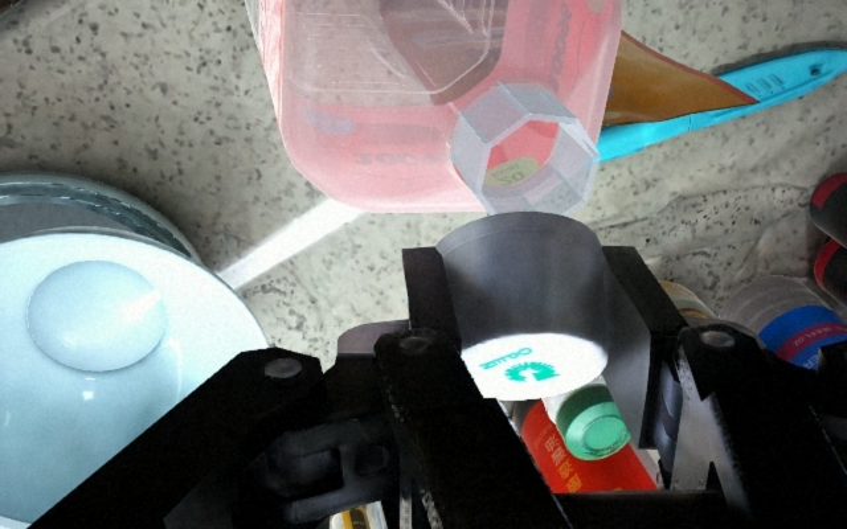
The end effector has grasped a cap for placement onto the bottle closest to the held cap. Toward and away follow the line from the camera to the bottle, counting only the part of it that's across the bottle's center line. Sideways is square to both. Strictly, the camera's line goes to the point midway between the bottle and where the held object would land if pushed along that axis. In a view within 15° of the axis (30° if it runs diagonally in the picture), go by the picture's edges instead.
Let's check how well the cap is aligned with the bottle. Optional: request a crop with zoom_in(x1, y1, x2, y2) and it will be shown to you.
zoom_in(300, 70, 750, 520)
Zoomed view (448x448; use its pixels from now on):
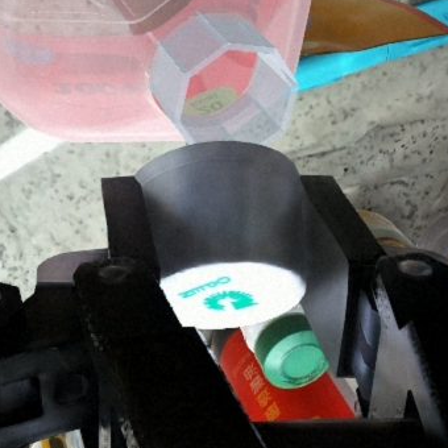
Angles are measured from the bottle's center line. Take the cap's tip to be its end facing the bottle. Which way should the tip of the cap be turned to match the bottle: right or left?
Left
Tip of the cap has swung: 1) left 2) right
2
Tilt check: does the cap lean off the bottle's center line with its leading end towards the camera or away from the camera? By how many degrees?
19 degrees towards
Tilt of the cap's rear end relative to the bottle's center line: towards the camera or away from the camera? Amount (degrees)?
19 degrees away
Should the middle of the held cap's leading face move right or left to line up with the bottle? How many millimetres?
13 mm right
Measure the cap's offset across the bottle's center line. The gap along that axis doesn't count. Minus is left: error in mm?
-13 mm
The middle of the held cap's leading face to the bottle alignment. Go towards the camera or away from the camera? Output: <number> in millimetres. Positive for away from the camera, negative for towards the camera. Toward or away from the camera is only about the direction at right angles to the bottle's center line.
-2
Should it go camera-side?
Yes.
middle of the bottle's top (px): x=236, y=104
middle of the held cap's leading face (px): x=213, y=187
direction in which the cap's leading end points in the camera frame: [-0.04, -0.86, 0.51]
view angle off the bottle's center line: 32 degrees
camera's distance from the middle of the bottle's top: 18.5 cm
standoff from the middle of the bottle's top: 16 mm
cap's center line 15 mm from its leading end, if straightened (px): x=240, y=227
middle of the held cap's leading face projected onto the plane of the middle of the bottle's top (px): x=187, y=149
